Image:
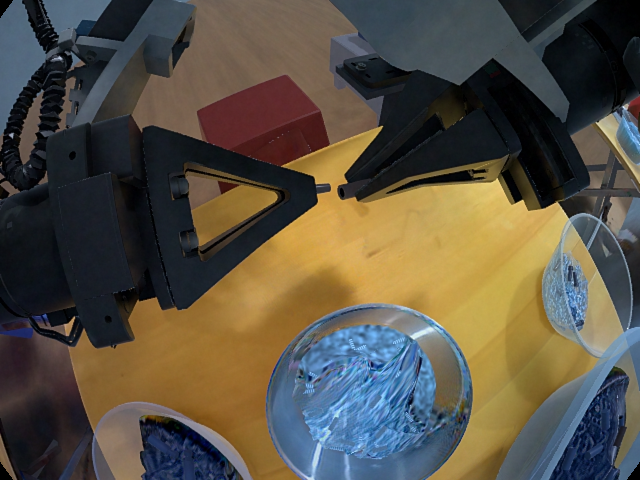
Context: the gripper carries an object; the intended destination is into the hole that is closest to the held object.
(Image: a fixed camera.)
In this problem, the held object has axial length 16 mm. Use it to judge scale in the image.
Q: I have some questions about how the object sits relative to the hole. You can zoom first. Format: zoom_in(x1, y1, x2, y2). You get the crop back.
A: zoom_in(290, 150, 390, 250)
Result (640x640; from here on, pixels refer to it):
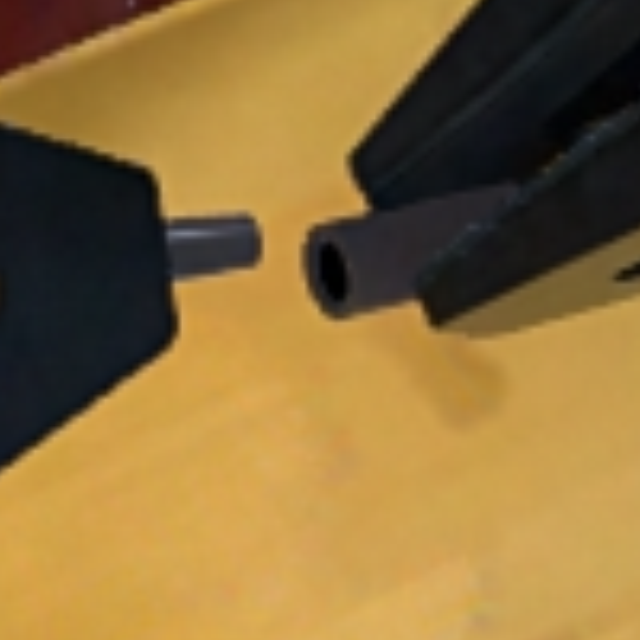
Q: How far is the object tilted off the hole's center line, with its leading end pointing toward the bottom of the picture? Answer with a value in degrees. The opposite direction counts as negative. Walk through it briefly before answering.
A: Leading end at (249, 240)
10 mm back along its center line: (137, 255)
If it were straight, that would be at (139, 266)
The difference has a component of 10.9 px toward the top of the picture
At about 12.54 px/mm, that's 10.9 / 12.54 = 0.9 mm
Its rear end leans asin(0.9 / 10) = 5° that way, so its leading end points toward the bottom of the picture
So: 5
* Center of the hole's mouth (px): (329, 273)
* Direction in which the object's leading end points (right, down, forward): [0.90, -0.20, 0.38]
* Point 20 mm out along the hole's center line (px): (111, 326)
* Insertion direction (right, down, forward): [0.89, -0.28, 0.36]
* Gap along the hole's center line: 6.5 mm
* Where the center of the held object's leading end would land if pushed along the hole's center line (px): (318, 225)
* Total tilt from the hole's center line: 5 deg
